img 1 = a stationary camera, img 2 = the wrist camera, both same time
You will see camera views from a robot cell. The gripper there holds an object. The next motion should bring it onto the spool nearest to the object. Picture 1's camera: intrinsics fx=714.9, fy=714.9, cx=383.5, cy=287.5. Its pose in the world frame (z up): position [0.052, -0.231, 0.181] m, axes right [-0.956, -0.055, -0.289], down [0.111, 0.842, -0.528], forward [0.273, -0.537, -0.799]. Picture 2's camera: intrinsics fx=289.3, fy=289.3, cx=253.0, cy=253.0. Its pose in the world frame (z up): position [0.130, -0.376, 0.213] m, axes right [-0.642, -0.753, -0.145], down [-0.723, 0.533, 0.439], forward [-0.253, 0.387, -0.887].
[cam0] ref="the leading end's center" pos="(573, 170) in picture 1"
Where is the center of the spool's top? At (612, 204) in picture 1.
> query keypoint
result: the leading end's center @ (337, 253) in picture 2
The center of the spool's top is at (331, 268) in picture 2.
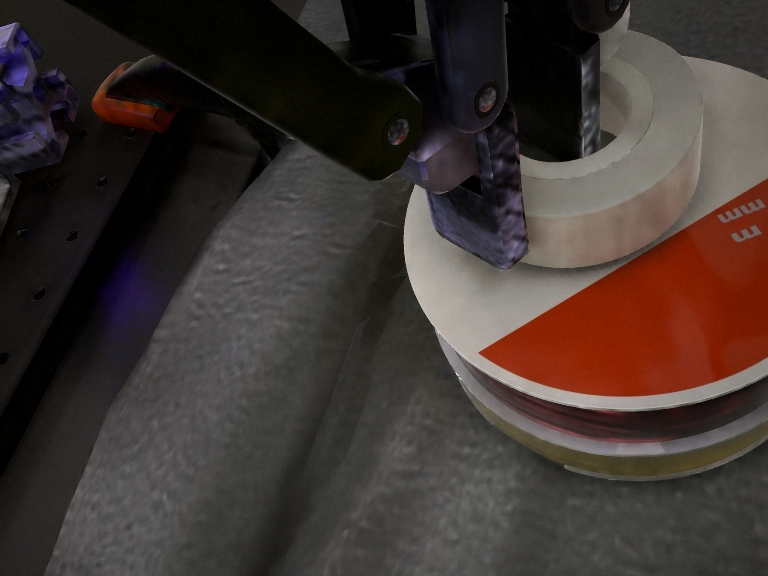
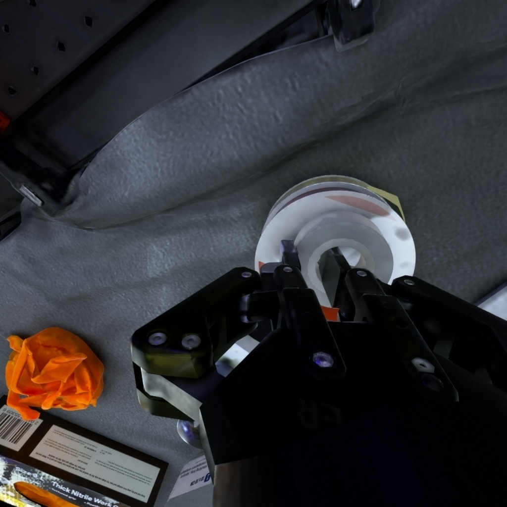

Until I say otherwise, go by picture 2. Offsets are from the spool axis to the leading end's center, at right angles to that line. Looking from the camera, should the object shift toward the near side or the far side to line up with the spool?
Far side
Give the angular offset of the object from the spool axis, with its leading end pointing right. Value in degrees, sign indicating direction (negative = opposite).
+1
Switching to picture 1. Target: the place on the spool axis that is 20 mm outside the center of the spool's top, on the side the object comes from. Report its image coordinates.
(609, 143)
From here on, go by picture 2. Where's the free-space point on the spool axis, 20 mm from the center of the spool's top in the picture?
(334, 285)
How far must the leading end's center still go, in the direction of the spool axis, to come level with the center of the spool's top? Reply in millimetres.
3 mm
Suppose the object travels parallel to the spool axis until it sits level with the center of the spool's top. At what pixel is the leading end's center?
(337, 251)
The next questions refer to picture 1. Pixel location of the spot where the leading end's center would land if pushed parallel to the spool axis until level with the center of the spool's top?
(574, 178)
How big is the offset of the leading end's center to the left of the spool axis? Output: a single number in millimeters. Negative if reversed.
+8
